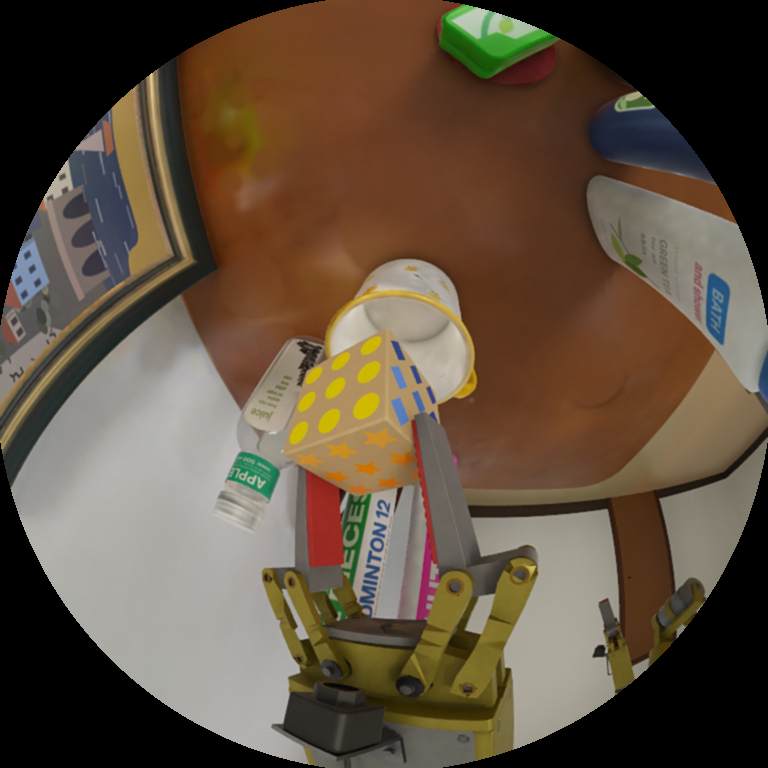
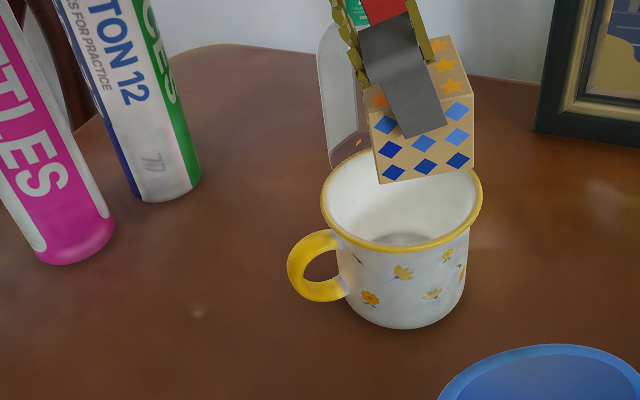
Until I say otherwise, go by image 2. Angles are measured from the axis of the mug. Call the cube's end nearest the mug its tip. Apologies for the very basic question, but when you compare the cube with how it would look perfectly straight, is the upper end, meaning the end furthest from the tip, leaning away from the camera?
No

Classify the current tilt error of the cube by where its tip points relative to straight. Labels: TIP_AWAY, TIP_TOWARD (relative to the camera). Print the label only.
TIP_AWAY

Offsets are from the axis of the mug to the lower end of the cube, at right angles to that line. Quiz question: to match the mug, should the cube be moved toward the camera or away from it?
Toward it

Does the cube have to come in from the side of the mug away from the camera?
Yes

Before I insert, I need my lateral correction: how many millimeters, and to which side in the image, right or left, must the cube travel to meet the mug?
11.6 mm, left

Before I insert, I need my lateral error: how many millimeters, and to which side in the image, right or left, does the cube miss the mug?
11.6 mm, right

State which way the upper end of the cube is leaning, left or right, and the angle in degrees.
Left, 4 degrees

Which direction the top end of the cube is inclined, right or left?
It is inclined to the left.
